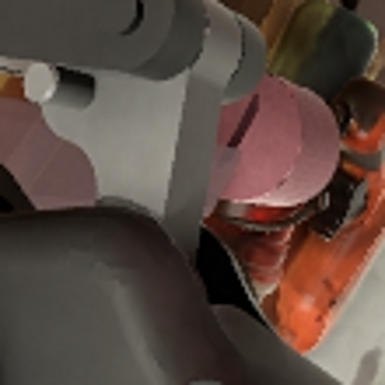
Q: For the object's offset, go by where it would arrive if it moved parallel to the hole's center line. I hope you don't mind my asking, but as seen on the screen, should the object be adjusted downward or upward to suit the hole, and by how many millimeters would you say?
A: Upward, 23.8 mm

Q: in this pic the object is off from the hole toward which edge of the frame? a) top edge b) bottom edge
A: b

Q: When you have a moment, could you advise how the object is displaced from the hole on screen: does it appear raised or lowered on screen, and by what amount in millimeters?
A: Lowered, 23.8 mm
